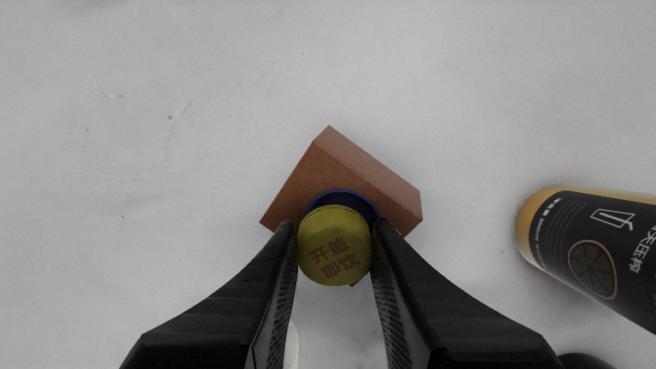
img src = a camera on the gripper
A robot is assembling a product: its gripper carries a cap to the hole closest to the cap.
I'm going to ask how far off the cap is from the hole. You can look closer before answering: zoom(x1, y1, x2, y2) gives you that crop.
zoom(260, 150, 400, 290)
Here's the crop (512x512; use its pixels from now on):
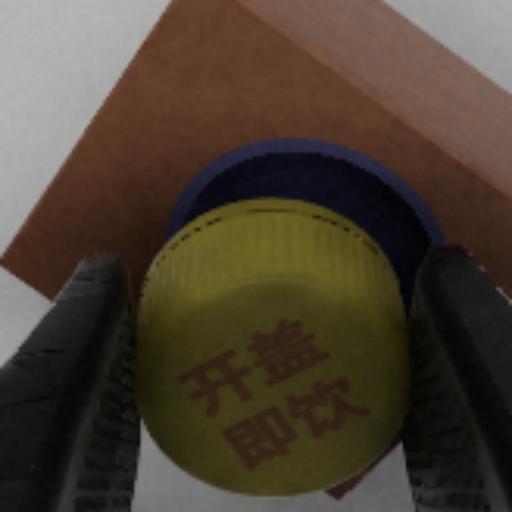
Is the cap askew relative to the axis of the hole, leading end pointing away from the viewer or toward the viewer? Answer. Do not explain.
away
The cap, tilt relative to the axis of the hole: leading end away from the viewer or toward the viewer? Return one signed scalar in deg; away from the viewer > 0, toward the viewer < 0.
+4
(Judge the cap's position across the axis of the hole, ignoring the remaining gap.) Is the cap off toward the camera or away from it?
away
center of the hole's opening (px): [304, 270]
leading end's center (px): [270, 312]
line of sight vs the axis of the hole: 33°
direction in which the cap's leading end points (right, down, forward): [0.00, -0.40, 0.92]
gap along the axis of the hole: 5.1 mm
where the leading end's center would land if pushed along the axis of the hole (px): [279, 289]
